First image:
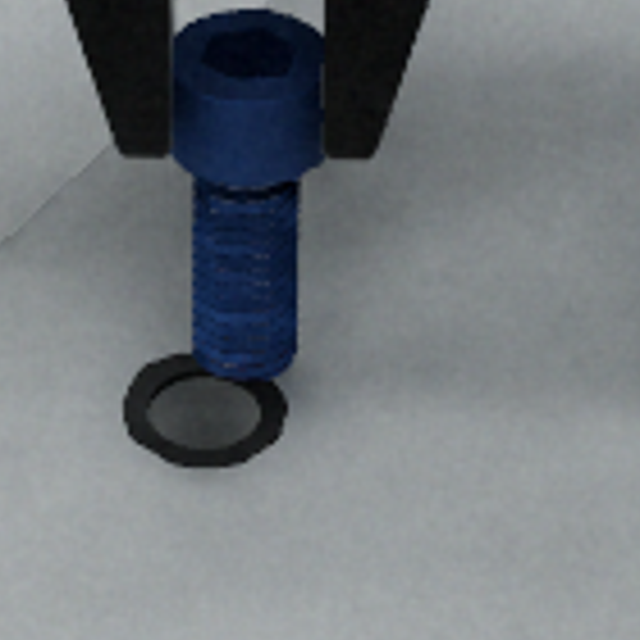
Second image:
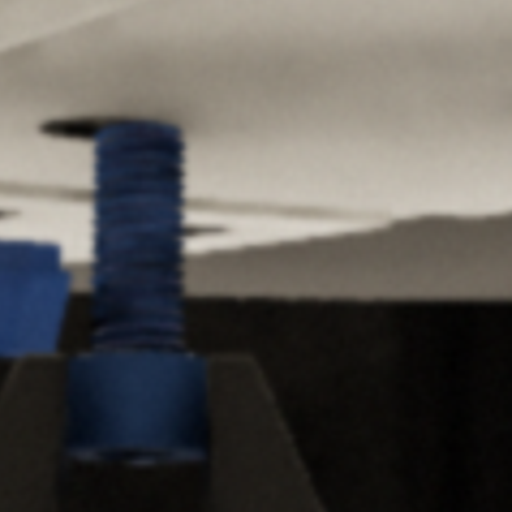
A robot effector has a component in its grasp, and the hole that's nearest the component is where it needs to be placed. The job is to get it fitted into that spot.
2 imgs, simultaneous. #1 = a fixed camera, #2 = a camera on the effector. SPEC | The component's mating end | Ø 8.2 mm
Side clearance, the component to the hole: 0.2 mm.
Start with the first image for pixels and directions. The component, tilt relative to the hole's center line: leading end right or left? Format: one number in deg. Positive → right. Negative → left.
-1

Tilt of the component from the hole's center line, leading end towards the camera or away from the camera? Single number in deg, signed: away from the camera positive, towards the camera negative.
-8

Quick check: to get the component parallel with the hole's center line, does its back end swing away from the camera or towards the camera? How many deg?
towards, 8°

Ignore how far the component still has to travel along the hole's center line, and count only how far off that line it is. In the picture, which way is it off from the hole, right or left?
right

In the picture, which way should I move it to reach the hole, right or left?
left

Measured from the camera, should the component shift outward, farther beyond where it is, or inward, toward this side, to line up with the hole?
Inward

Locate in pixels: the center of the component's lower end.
(245, 354)

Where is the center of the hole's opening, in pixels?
(204, 409)

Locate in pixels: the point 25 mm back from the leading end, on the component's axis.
(250, 91)

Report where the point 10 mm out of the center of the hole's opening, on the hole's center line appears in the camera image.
(204, 316)

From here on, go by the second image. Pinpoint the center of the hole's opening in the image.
(108, 130)

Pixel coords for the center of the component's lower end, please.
(139, 134)

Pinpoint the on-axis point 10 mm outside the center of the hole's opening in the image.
(106, 238)

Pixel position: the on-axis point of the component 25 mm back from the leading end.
(139, 414)

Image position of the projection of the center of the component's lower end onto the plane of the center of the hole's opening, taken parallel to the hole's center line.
(140, 121)

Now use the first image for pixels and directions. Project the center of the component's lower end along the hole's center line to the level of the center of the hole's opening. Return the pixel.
(245, 365)

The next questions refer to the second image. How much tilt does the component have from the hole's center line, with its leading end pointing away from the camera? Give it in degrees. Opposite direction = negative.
8

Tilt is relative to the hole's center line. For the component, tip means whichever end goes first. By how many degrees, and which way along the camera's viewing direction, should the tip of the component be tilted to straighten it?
8° toward the camera
